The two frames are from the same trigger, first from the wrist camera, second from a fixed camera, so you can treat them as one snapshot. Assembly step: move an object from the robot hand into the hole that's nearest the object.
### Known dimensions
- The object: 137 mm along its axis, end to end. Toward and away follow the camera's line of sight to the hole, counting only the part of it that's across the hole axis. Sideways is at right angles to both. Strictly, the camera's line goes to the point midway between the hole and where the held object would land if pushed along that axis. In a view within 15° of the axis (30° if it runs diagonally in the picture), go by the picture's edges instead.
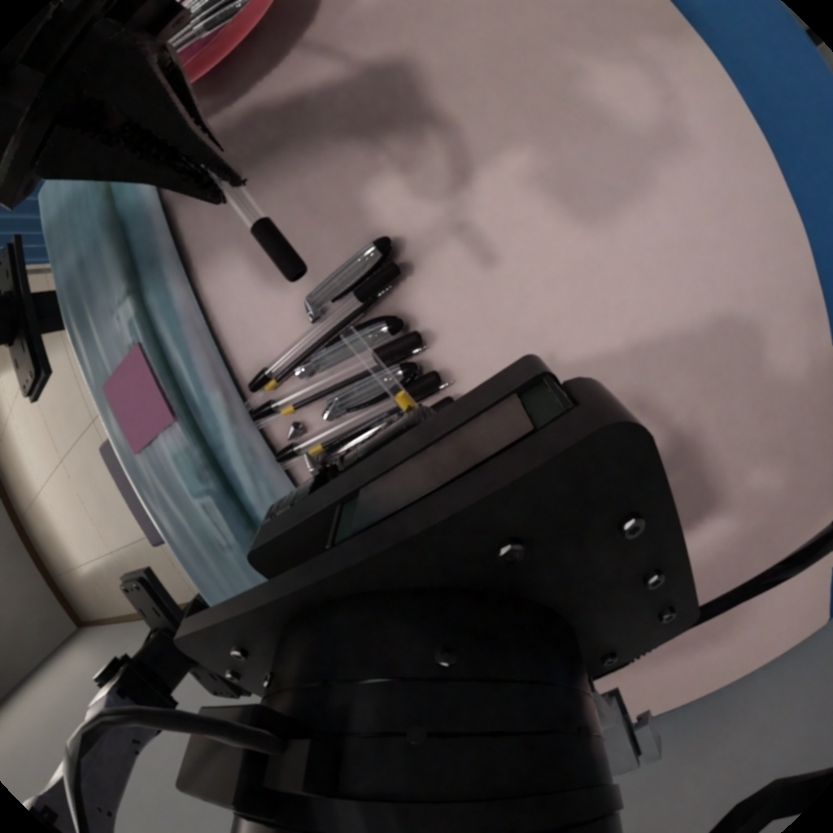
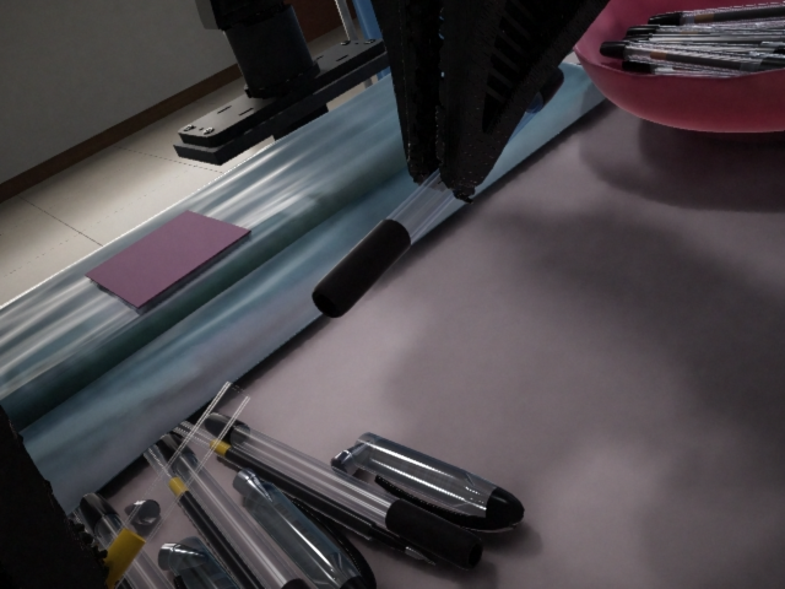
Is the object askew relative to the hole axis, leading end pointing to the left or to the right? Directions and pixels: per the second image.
left
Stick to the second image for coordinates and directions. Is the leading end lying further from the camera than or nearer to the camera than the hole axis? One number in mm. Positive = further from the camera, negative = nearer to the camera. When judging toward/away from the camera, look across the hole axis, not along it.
-2.8
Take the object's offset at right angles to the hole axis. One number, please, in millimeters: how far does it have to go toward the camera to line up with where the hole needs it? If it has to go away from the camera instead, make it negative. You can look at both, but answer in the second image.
-2.8 mm
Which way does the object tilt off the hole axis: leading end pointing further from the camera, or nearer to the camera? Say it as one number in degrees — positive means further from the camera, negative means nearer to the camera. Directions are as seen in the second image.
-10
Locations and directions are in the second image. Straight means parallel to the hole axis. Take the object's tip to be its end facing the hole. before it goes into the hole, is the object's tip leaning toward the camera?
yes
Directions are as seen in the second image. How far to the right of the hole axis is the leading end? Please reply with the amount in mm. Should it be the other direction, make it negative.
-1.5
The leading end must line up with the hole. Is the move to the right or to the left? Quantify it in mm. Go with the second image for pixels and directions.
1.5 mm right
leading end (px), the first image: (346,331)
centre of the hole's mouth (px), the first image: (298,275)
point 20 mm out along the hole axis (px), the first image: (331,314)
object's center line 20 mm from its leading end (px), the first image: (381,372)
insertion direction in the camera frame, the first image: [-0.63, -0.76, -0.15]
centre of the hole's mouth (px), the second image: (325,304)
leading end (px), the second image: (238,389)
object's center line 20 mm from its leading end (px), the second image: (174,479)
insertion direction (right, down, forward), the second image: [0.53, -0.64, 0.55]
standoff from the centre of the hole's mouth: 28.9 mm
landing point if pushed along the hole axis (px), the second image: (325,295)
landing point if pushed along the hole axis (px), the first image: (297,272)
